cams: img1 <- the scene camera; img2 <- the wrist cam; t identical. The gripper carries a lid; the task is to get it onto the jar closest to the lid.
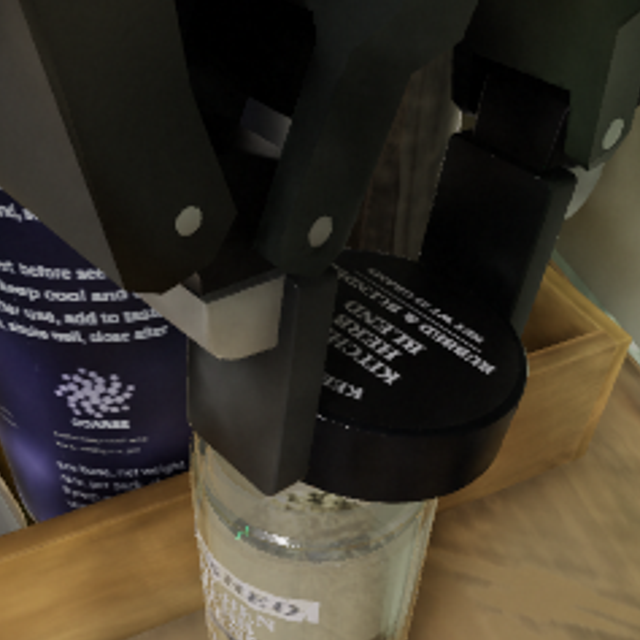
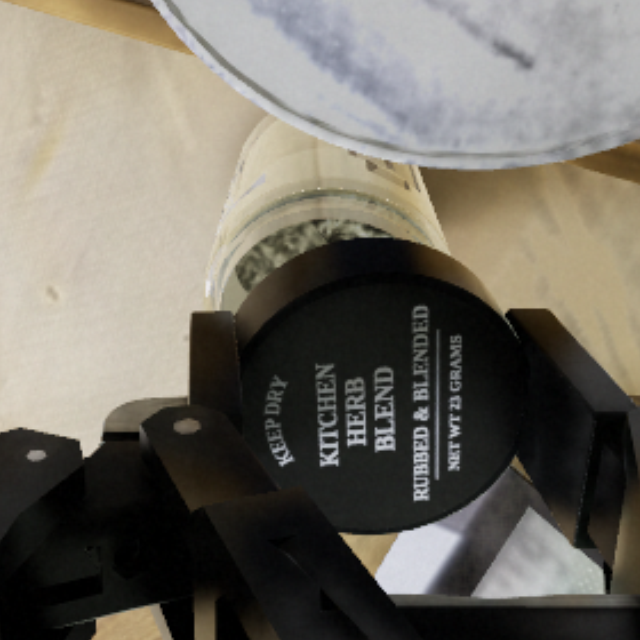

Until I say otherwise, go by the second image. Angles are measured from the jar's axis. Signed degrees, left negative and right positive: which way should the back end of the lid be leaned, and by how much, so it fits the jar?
-7°
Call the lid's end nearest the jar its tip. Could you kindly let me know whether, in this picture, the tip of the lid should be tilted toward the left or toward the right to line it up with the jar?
The tip should be tilted toward the right.
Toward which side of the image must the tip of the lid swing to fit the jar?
Right
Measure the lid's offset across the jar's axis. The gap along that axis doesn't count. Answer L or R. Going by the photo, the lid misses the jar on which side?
R
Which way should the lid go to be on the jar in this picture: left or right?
left
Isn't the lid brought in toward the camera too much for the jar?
No
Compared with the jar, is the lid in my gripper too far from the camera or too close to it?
It's too far from the camera.
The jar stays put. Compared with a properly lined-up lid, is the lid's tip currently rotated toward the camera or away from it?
The tip is rotated 4° toward the camera.
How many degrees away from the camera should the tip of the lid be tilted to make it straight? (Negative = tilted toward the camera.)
4°
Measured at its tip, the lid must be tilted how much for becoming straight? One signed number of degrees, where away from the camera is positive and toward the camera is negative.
+4°
